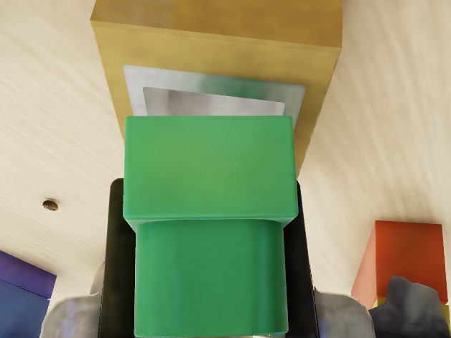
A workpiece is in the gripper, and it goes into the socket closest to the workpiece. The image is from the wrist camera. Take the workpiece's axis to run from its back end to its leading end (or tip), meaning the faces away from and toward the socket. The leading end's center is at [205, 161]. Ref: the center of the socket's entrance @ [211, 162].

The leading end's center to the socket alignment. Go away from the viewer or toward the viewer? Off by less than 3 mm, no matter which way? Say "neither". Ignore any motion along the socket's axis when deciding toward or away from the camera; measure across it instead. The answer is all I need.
Away

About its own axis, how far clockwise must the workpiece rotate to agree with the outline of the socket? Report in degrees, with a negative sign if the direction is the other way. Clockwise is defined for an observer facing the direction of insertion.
-2

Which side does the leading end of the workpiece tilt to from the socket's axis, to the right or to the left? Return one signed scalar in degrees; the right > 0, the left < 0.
-9

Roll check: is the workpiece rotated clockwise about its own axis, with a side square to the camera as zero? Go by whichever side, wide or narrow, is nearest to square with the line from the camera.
Yes

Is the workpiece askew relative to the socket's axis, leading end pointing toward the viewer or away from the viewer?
Toward

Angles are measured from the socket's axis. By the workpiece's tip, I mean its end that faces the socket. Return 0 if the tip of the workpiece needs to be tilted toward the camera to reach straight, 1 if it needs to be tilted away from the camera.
1

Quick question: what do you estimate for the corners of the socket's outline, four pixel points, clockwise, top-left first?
[142, 86], [285, 102], [259, 214], [162, 202]

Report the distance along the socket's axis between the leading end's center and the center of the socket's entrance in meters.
0.0106 m

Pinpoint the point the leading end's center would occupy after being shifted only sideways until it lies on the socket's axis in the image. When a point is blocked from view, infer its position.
[207, 196]

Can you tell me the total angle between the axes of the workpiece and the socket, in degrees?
16°
